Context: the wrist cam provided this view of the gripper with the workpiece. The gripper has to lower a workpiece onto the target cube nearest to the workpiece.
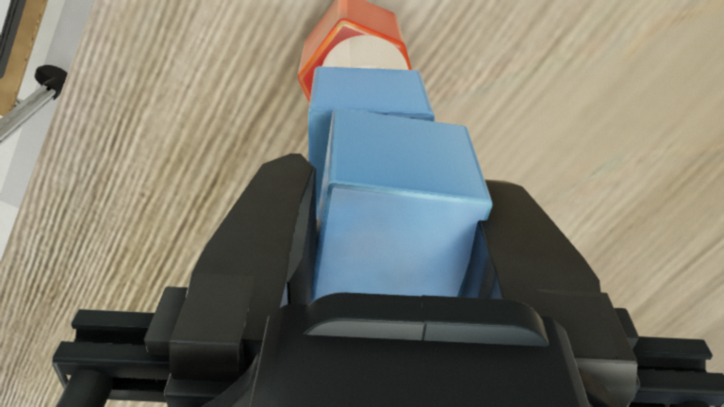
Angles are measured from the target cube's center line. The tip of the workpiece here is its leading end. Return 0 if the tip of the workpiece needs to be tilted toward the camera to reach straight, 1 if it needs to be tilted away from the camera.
1

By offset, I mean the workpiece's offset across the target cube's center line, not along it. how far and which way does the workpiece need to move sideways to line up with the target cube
5 mm left

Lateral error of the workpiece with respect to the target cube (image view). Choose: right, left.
Right

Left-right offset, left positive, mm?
-5 mm

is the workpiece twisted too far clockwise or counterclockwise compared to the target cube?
clockwise

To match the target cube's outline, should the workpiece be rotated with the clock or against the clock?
against

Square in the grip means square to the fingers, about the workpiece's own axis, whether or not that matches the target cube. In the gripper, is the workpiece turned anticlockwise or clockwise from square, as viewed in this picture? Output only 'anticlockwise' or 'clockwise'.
clockwise

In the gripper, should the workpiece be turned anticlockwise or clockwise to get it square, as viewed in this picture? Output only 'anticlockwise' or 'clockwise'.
anticlockwise

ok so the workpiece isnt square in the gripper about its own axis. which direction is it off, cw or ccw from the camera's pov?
cw
